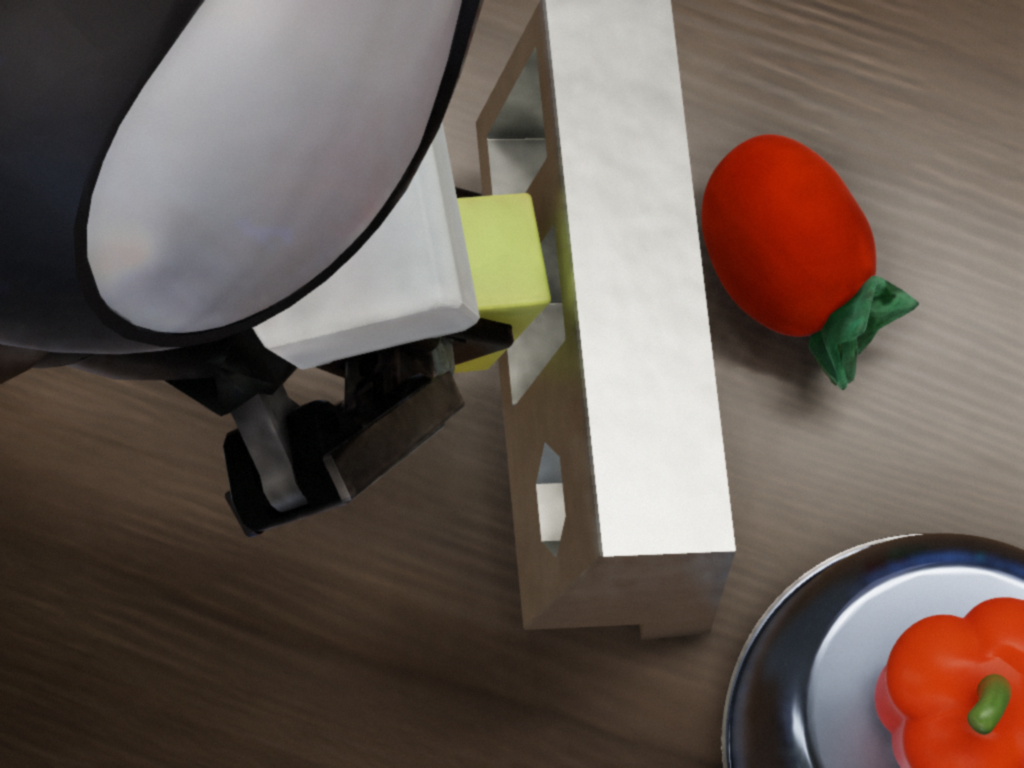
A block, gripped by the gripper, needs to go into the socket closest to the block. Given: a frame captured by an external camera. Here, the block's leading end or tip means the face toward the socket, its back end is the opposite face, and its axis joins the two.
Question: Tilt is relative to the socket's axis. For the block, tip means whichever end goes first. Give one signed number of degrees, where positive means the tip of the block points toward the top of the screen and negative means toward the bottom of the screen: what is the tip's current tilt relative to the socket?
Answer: 4
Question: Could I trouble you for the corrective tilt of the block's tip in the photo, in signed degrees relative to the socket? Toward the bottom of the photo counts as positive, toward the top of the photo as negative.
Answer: +4°
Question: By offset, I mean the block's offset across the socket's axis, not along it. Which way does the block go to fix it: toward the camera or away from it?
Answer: Toward the camera, 1.9 mm.
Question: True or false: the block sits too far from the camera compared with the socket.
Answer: True
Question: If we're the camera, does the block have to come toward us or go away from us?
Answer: toward us
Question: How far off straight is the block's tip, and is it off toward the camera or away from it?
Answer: 4°, away from the camera
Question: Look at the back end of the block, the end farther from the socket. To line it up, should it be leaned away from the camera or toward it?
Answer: Away
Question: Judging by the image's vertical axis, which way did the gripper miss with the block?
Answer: Up
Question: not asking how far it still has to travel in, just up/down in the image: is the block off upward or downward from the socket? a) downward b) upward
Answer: b
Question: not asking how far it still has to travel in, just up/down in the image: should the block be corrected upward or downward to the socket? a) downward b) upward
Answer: a
